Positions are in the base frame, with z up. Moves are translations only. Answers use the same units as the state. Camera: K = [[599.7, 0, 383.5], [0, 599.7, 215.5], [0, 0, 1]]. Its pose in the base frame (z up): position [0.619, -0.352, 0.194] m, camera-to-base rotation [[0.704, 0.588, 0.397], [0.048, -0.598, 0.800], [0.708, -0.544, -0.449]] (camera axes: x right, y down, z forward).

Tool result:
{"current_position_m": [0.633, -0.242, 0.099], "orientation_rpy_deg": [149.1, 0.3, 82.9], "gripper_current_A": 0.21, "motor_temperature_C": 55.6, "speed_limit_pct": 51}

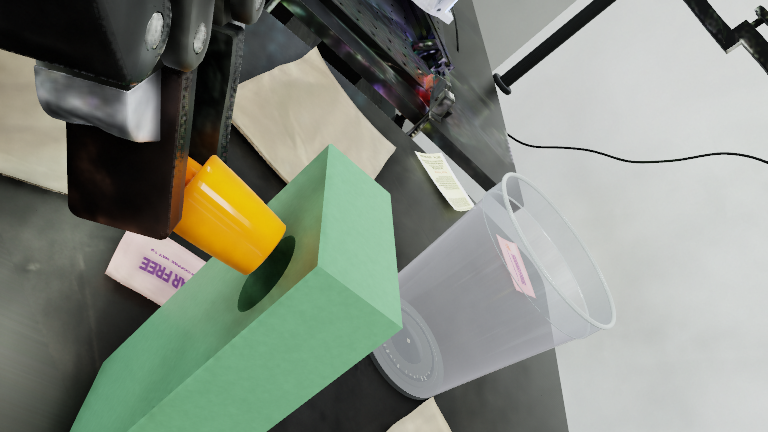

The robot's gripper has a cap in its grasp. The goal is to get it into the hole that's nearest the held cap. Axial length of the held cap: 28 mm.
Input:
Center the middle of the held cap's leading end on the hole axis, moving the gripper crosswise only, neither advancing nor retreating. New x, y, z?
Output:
[0.633, -0.244, 0.095]

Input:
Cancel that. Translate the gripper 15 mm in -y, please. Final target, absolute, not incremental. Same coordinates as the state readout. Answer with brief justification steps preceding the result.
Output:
Now at [0.633, -0.242, 0.099]
Move by [0.000, -0.015, 0.000]
x: 0.633 + 0.000 = 0.633
y: -0.242 - 0.015 = -0.257
z: 0.099 + 0.000 = 0.099
Answer: [0.633, -0.257, 0.099]
